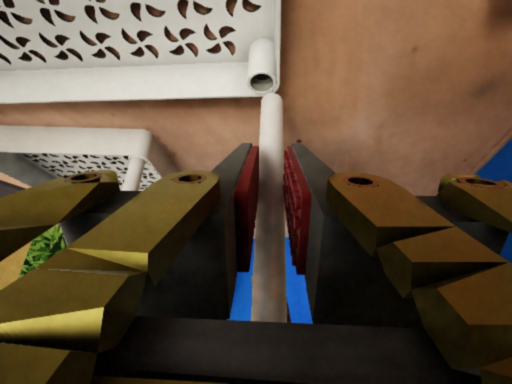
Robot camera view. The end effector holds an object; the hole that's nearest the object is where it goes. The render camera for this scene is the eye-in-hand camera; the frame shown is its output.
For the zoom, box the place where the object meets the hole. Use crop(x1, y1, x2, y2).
crop(200, 50, 310, 160)
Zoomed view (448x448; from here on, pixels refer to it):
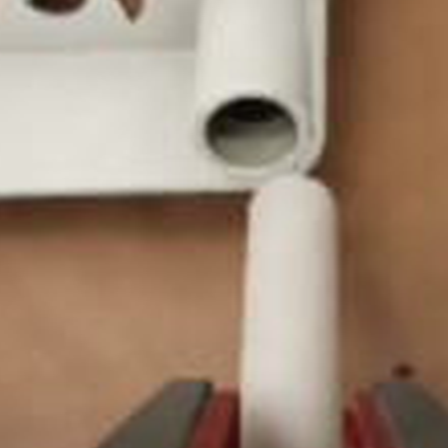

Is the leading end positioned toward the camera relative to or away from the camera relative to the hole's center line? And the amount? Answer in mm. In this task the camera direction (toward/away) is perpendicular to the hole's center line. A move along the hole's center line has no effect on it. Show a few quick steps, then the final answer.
Leading end at [292, 211], hole at [251, 136]
Gap along the axis ≈ 3.7 mm
Pushed straight in, it lands at [292, 190]
Its miss has a component of 53.5 px away from the camera
Scale that way ≈ 5.52 px/mm
Offset = 53.5 / 5.52 = 9.7 mm
Final answer: Away, 9.7 mm

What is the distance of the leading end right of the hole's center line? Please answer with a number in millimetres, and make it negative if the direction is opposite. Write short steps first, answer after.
Leading end at [292, 211], hole at [251, 136]
Gap along the axis ≈ 3.7 mm
Pushed straight in, it lands at [292, 190]
Its miss has a component of 42.0 px right
Scale that way ≈ 7.25 px/mm
Offset = 42.0 / 7.25 = 5.8 mm
Final answer: 5.8

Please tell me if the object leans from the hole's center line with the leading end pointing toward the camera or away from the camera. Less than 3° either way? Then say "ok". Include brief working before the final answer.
Leading end at [292, 211]
30 mm back along its center line: [290, 369]
If it were straight, that would be at [290, 392]
The difference has a component of 20.7 px toward the camera
At about 4.41 px/mm, that's 20.7 / 4.41 = 4.7 mm
Its rear end leans asin(4.7 / 30) = 9° that way, so its leading end points away from the camera
Final answer: Away

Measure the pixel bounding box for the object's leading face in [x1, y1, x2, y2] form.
[249, 174, 335, 245]

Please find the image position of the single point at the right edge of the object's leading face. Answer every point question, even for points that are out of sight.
[335, 211]

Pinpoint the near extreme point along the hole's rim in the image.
[251, 98]

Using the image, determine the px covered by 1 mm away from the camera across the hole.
5.9

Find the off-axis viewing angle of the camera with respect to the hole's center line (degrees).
44°

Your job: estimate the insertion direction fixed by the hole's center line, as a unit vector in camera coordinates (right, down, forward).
[0.03, -0.92, 0.38]
